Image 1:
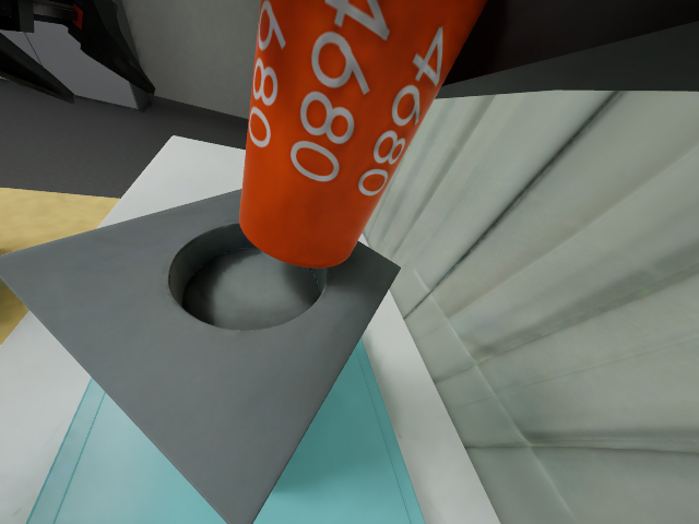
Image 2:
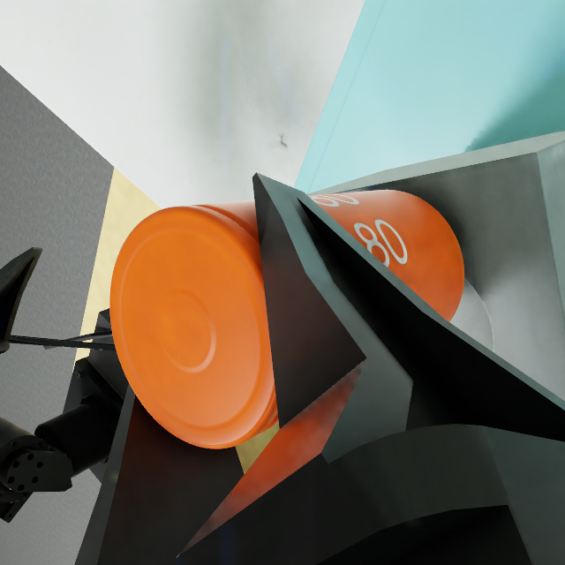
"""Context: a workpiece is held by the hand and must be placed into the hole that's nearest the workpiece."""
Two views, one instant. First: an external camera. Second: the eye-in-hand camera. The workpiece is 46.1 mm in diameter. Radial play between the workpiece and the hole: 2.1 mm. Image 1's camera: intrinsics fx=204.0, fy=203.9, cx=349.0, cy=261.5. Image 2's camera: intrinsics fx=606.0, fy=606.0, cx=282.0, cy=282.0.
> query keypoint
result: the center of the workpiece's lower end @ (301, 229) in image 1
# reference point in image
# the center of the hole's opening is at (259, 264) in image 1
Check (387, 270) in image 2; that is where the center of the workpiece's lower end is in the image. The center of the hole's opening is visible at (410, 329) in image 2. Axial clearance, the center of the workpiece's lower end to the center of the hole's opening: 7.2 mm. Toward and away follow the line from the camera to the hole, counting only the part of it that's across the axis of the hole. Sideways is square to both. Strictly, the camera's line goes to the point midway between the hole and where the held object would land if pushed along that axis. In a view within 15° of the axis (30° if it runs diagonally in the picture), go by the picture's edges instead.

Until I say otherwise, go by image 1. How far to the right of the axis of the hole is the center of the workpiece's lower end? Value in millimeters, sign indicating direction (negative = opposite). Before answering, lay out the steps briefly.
Leading end at (301, 229), hole at (259, 264)
Gap along the axis ≈ 7.2 mm
Pushed straight in, it lands at (299, 242)
Its miss has a component of 37.1 px to the right
Scale that way ≈ 2.6 px/mm
Offset = 37.1 / 2.6 = 14.3 mm
Answer: 14.3
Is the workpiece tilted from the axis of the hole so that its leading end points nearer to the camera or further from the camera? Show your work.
If it were straight, the workpiece would be seen about 53° from end-on
It's seen about 58° from end-on
Its tail end leans 58 - 53 = 5° further from the camera, so its leading end points nearer to the camera
Answer: nearer
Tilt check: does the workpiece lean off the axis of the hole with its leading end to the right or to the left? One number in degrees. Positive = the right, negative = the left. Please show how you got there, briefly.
Leading end at (301, 229)
50 mm back along its center line: (347, 84)
If it were straight, that would be at (328, 75)
The difference has a component of 23.1 px to the right
At about 3.88 px/mm, that's 23.1 / 3.88 = 6.0 mm
Its tail end leans asin(6.0 / 50) = 7° that way, so its leading end points to the left
Answer: -7
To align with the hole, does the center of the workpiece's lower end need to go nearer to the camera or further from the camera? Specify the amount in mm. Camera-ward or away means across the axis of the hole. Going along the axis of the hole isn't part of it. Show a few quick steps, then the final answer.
Image 1: leading end at (301, 229), hole at (259, 264)
Image 2: leading end at (387, 270), hole at (410, 329)
Let g be the gap along the axis, d the offset away from image 1's camera, and s the offset to the right in image 1
s ≈ 14.3 mm
In image 1 it looks 14.6 mm out along the axis: 0.67 g + 0.73 d - 0.1 s = 14.6
In image 2 it looks -17.3 mm across the axis (down is positive): -0.99 d - 0.16 s = -17.3
Solving: g = 7.4 mm, d = 15.2 mm
Answer: 15.2 mm nearer
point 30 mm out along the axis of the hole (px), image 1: (259, 190)
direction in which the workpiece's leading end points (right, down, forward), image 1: [-0.39, 0.72, 0.58]
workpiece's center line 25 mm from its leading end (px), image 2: (341, 284)
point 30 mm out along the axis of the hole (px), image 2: (358, 368)
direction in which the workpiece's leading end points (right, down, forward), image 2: [0.61, -0.16, 0.78]
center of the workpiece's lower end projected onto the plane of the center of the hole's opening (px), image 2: (399, 263)
